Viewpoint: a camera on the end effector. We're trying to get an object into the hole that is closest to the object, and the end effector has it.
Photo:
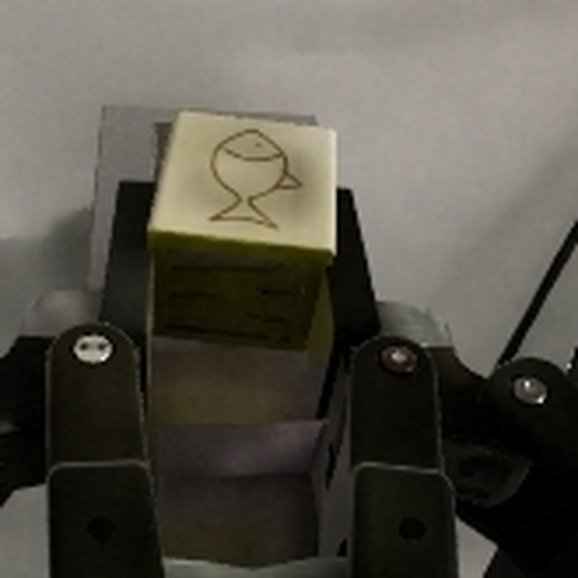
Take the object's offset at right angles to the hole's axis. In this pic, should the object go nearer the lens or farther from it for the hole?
Farther
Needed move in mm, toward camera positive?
-9 mm
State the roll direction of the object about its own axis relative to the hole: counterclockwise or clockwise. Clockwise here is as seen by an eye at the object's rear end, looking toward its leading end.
Clockwise
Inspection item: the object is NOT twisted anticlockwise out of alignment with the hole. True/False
True
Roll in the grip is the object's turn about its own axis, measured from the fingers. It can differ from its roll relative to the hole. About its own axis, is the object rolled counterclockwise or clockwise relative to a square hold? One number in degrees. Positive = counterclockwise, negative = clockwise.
-6
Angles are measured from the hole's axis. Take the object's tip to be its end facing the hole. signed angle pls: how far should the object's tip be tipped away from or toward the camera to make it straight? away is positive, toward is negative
-8°
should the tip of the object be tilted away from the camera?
no
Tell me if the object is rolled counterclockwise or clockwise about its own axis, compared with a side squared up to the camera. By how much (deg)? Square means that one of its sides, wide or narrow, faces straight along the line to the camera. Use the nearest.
2 deg counterclockwise
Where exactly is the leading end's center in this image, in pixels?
(234, 283)
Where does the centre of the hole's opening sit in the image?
(229, 294)
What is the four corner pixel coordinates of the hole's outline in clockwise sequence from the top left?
(153, 241), (292, 245), (314, 352), (154, 350)
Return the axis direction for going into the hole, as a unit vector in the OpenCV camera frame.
[-0.09, 0.86, 0.51]
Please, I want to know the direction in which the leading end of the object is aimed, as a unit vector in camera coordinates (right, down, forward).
[-0.08, 0.78, 0.62]
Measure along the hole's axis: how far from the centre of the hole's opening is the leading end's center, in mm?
12 mm
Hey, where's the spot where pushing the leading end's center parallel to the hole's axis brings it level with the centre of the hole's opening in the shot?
(227, 324)
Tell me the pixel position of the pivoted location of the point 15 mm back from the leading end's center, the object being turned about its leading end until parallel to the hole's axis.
(243, 224)
